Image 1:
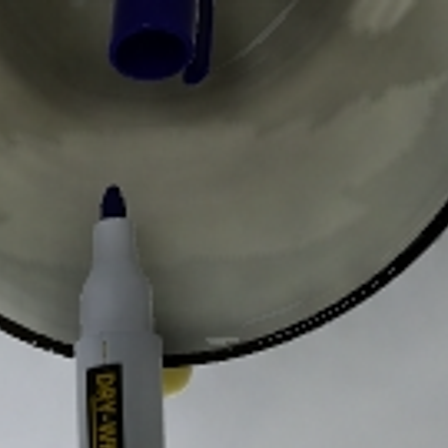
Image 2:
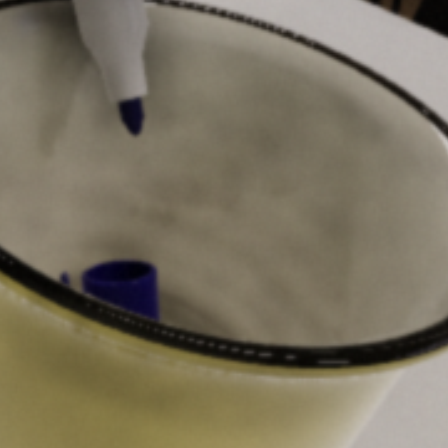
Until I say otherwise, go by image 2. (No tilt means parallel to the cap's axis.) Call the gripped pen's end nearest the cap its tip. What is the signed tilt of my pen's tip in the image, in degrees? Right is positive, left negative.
7°

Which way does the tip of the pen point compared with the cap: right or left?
Right

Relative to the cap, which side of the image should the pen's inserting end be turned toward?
Left

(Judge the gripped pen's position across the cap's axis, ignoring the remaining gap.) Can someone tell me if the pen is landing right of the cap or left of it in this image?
It's landing right of it.
